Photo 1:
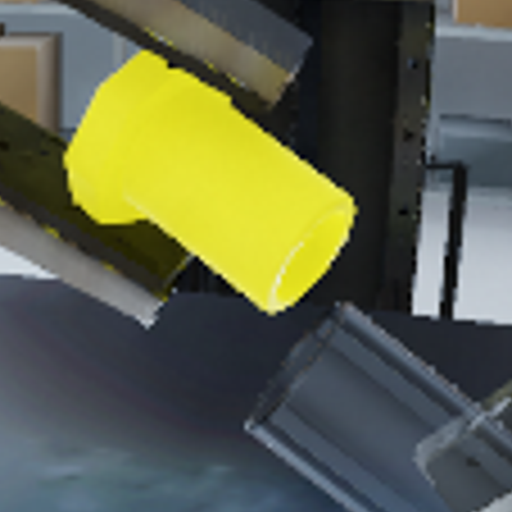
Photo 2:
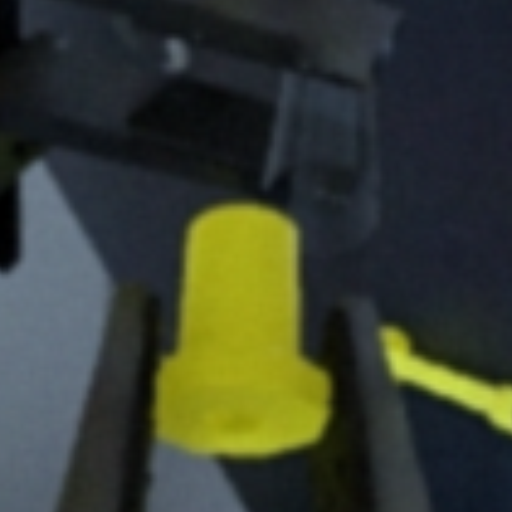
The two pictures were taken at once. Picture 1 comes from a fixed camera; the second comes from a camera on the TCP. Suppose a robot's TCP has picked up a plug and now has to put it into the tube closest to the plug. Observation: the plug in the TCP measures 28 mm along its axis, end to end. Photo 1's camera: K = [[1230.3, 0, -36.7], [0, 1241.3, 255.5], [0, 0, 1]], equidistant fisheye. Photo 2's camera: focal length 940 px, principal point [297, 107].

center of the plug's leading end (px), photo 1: [312, 257]
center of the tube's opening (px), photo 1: [293, 363]
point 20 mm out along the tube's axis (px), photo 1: [158, 259]
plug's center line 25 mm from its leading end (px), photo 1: [155, 136]
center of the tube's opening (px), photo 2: [320, 214]
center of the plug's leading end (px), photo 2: [243, 234]
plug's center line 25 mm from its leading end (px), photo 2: [236, 397]
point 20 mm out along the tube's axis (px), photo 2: [314, 301]
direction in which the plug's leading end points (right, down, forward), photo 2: [0.00, -0.77, 0.64]
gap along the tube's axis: 6 mm
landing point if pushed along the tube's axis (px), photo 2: [247, 210]
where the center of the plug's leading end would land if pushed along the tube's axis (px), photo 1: [353, 289]
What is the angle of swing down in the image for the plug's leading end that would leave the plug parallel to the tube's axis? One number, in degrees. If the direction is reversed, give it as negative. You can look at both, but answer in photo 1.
-1
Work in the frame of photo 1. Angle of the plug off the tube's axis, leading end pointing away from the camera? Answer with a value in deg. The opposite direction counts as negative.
-22
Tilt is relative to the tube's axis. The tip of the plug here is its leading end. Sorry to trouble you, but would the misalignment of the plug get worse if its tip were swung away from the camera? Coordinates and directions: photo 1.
No
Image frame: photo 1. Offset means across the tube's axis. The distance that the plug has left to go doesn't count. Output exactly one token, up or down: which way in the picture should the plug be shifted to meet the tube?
down
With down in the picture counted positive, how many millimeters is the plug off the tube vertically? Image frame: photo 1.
-11 mm
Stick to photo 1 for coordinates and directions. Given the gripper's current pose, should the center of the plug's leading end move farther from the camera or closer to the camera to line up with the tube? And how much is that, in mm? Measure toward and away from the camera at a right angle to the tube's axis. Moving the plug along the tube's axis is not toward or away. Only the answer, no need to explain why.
farther, 3 mm
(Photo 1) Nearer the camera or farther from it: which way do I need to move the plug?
Farther from it.
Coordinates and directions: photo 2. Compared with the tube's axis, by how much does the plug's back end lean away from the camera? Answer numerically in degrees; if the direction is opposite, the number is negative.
21
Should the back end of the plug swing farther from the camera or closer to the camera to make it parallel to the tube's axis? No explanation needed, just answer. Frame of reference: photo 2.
closer
